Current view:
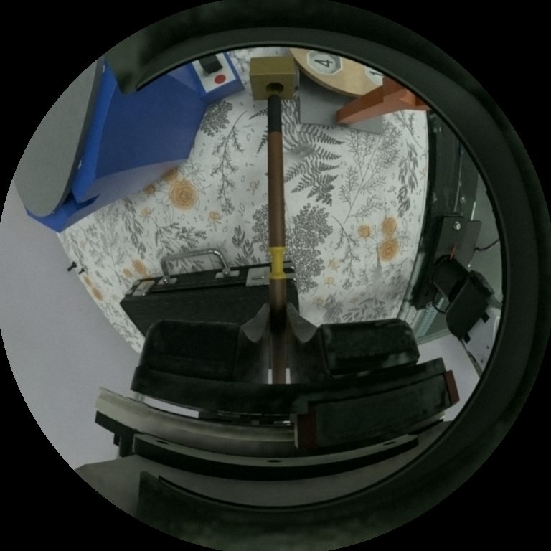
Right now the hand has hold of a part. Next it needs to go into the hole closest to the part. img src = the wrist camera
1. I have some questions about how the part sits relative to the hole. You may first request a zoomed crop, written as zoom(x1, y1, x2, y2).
zoom(220, 50, 320, 150)
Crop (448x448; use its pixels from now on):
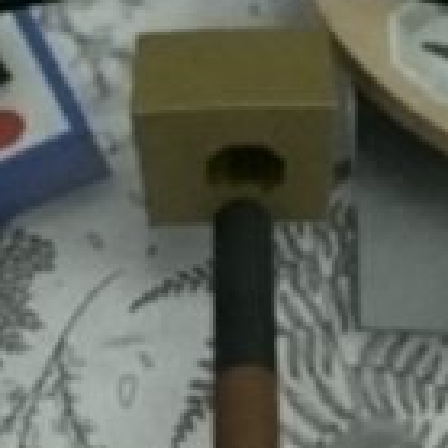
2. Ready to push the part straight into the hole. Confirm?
Not yet. Shift the part 11 mm toward the camera. Then guide it straight in.
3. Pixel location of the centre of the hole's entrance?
[245, 171]
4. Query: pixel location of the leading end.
[242, 212]
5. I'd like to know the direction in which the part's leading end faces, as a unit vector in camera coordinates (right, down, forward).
[-0.02, -1.00, -0.10]
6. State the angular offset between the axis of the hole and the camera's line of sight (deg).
41°
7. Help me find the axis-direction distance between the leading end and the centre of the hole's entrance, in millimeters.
2 mm
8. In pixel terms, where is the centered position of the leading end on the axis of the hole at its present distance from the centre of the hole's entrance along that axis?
[245, 177]
